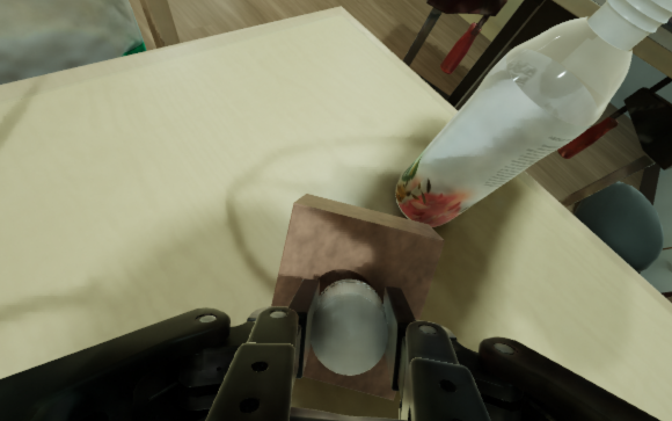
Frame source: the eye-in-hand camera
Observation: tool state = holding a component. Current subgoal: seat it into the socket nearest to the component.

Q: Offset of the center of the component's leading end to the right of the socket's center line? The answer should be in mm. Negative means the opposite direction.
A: 4.0

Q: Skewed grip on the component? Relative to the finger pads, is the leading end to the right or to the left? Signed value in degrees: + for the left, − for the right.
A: 0

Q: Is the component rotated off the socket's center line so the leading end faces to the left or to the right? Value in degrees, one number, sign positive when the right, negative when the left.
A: -1

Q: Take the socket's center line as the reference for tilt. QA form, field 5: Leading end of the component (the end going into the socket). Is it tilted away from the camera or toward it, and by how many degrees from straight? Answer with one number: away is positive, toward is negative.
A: 17°

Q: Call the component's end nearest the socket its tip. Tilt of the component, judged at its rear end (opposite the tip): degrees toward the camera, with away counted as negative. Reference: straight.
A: 17°

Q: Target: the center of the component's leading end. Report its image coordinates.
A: (349, 315)

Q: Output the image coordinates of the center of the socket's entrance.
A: (342, 300)

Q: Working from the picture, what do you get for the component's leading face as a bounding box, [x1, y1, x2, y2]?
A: [313, 279, 384, 353]

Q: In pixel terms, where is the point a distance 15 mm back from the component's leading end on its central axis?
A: (349, 326)

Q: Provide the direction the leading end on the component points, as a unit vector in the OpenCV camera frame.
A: [0.02, 0.13, 0.99]

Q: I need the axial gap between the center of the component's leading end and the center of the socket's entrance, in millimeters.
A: 12.0

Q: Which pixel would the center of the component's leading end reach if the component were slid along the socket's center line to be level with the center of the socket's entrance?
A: (350, 302)
